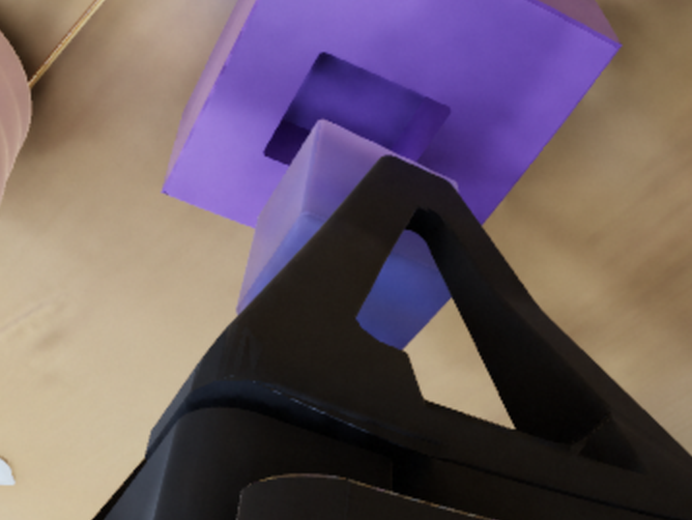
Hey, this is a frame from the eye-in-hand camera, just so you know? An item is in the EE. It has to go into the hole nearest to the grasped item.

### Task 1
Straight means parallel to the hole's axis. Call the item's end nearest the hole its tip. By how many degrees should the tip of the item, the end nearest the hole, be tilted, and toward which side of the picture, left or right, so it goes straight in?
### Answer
4° to the left
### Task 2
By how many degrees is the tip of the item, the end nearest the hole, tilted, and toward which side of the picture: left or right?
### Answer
4° to the right
